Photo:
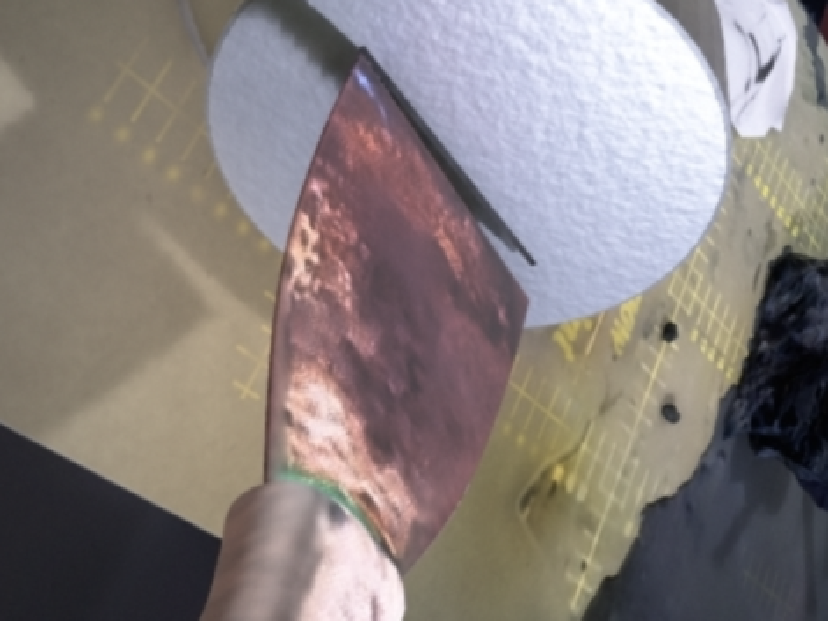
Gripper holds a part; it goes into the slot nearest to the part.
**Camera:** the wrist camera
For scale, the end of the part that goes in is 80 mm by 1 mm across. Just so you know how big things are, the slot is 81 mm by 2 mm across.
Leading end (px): (449, 183)
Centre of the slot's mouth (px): (454, 164)
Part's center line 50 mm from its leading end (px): (404, 314)
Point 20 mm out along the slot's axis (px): (442, 220)
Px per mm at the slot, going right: 4.0
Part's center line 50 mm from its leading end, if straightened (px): (413, 343)
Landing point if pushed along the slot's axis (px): (453, 165)
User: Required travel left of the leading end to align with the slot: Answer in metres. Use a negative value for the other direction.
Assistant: 0.000
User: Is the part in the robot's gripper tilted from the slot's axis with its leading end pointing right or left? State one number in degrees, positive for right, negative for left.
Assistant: +3.6
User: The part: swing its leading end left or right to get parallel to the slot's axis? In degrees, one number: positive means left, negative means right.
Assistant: +3.6
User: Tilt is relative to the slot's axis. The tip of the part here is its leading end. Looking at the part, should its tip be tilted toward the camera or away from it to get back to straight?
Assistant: toward
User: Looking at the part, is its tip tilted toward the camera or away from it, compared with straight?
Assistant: away
